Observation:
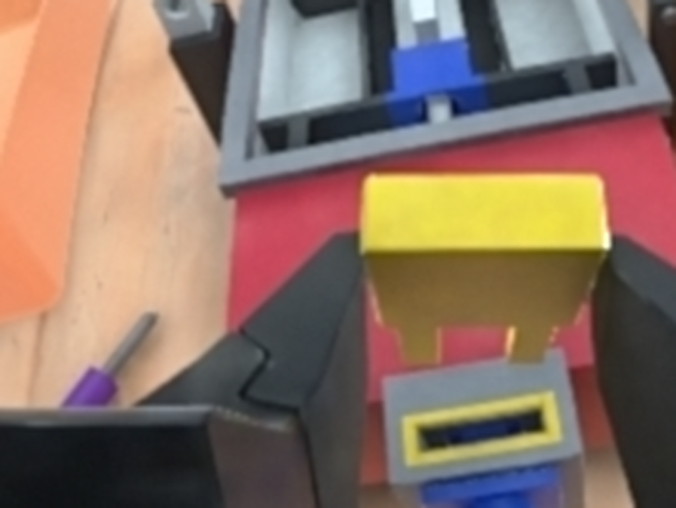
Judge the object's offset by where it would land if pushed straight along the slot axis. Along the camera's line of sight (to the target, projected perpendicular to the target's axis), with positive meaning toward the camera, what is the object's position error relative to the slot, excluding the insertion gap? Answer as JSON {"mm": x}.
{"mm": -1.4}
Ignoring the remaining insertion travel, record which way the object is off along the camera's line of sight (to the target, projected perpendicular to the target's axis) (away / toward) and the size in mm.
Away, 1.4 mm
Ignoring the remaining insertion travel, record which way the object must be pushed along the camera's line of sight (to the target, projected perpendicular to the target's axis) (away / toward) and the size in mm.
Toward, 1.4 mm
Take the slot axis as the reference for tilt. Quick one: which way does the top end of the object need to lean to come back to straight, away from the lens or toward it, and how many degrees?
Away from the lens, 13°
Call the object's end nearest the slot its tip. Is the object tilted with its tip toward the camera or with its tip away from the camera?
It's tilted 13° with its tip away from the camera.
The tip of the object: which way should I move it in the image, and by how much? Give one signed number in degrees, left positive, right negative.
-6°
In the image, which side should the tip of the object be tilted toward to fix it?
Right
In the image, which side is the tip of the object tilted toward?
Left
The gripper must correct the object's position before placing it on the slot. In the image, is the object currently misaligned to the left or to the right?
To the right
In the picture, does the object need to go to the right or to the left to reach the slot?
It needs to go to the left.
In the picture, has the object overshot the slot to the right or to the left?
It has overshot to the right.
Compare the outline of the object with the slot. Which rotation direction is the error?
Clockwise
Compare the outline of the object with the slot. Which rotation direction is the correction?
Counterclockwise
